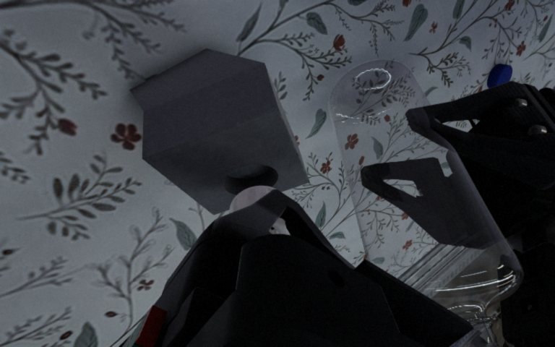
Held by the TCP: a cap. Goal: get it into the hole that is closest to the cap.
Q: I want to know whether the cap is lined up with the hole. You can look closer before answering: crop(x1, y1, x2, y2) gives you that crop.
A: crop(190, 130, 310, 250)
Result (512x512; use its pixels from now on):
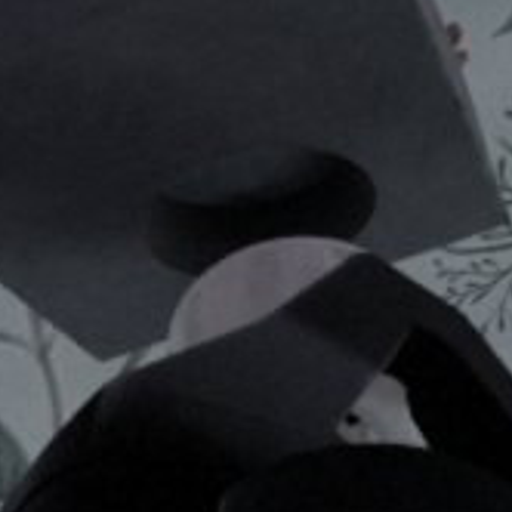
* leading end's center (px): (295, 341)
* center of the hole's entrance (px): (260, 218)
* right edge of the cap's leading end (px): (419, 318)
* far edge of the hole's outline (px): (272, 275)
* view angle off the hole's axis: 58 degrees
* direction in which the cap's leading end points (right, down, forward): [-0.15, -0.52, 0.84]
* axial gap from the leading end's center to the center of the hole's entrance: 19.5 mm
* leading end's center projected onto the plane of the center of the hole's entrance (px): (266, 197)

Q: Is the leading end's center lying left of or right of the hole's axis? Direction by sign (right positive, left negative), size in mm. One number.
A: +1.1

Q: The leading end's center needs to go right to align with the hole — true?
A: no

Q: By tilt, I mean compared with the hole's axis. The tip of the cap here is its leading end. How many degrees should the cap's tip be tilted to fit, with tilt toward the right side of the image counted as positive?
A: -2°

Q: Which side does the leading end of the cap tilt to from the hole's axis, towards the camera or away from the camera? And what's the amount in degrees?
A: 25 degrees away

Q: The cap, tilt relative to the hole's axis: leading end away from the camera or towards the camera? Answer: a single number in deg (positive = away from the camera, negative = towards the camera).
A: +25

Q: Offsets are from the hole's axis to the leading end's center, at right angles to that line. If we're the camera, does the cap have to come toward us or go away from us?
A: away from us

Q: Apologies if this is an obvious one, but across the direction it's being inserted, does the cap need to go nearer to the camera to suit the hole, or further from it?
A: further
